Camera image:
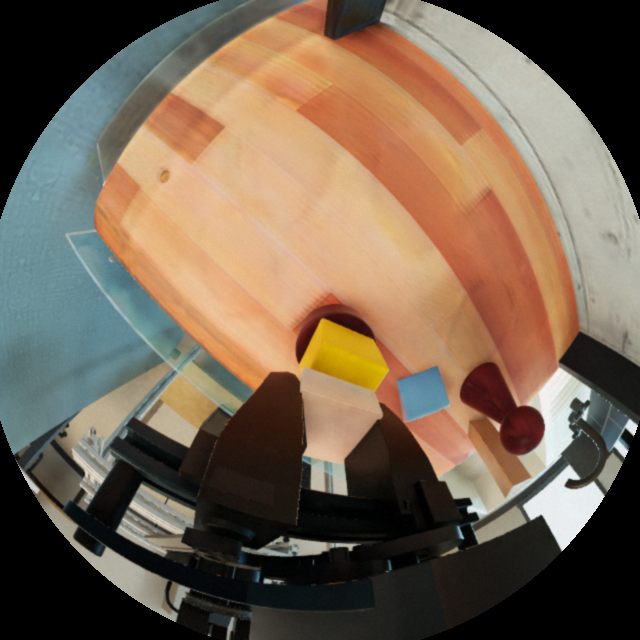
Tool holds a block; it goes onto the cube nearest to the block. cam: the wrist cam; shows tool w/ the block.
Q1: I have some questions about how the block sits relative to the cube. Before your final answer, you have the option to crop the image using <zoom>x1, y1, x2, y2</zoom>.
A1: <zoom>210, 290, 440, 520</zoom>
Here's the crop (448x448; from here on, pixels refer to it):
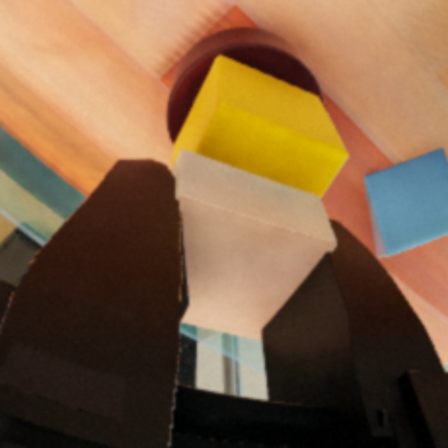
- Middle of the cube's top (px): [255, 188]
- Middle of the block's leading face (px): [222, 228]
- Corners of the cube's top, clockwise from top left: [219, 101], [352, 154], [283, 254], [161, 216]
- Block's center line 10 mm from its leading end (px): [224, 264]
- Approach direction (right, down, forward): [-0.01, -0.33, 0.94]
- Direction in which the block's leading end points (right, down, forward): [-0.02, -0.31, 0.95]
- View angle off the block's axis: 40 degrees
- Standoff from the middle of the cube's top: 5.1 mm
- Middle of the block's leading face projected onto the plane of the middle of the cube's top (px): [221, 212]
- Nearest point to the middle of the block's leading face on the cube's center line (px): [257, 203]
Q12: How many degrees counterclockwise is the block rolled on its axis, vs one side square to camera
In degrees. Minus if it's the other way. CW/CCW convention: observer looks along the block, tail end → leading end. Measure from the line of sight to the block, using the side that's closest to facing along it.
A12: -27
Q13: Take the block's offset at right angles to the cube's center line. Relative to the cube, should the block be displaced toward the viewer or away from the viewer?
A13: Toward the viewer
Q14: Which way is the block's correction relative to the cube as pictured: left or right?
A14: Right
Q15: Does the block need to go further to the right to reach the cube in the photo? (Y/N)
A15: Y
